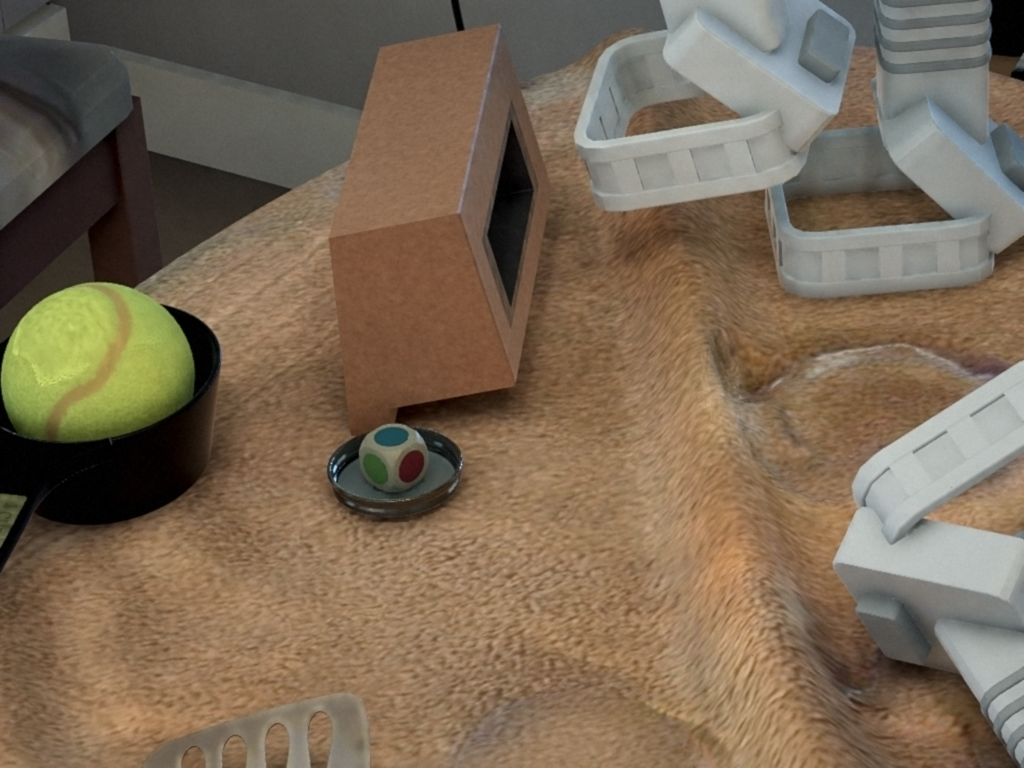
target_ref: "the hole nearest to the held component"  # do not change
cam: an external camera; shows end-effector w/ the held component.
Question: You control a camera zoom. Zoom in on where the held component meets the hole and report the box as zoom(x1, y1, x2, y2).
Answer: zoom(430, 0, 950, 520)
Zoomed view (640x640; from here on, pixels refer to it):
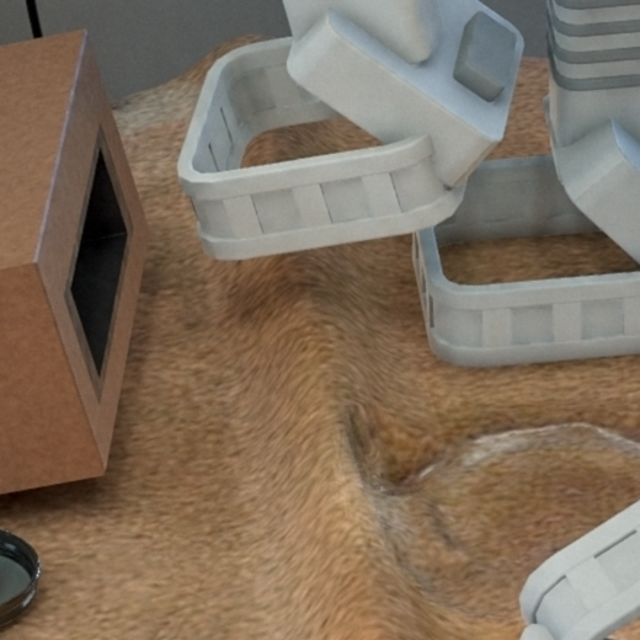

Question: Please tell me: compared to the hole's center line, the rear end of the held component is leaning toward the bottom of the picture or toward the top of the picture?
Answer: down

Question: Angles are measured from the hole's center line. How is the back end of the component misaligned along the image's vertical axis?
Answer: Tilted down

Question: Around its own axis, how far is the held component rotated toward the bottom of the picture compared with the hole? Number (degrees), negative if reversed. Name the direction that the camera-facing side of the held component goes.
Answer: 0.7

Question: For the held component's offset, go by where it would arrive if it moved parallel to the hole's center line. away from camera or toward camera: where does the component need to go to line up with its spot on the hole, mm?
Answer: toward camera, 39.0 mm

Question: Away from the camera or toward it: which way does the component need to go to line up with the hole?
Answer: toward

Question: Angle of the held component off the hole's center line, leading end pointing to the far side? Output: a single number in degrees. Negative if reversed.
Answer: 5.0

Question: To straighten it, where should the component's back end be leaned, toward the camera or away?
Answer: It should be leaned away from the camera.

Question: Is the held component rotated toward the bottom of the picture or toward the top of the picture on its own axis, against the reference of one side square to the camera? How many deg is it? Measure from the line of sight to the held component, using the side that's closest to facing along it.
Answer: 29.1° down

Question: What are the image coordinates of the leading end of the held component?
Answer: (204, 156)

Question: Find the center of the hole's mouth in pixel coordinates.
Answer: (99, 260)

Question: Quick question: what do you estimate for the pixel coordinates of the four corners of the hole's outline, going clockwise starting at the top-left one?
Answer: (100, 145), (127, 233), (99, 379), (70, 289)

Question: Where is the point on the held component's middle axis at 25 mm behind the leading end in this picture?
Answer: (288, 143)

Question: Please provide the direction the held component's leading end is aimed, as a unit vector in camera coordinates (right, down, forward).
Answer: [-0.94, 0.14, 0.31]

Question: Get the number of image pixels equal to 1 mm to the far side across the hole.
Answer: 0.8

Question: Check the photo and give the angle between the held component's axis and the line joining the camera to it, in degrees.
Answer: 73.4

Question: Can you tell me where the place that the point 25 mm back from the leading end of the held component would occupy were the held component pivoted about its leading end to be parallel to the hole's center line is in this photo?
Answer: (289, 140)
